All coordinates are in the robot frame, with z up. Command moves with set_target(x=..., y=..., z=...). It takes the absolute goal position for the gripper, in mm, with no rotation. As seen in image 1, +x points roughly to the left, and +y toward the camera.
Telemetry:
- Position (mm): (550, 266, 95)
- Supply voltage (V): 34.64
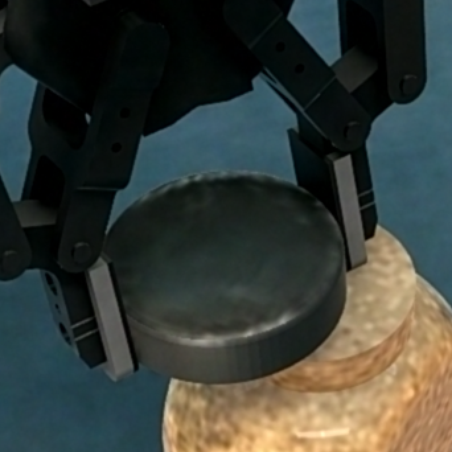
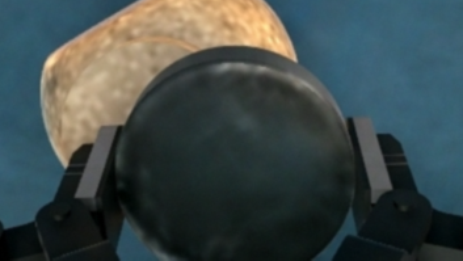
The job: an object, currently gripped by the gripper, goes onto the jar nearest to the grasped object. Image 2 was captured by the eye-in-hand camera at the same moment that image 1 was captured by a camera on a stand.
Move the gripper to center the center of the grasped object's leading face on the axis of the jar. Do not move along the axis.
set_target(x=526, y=259, z=95)
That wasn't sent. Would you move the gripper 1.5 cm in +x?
set_target(x=565, y=266, z=95)
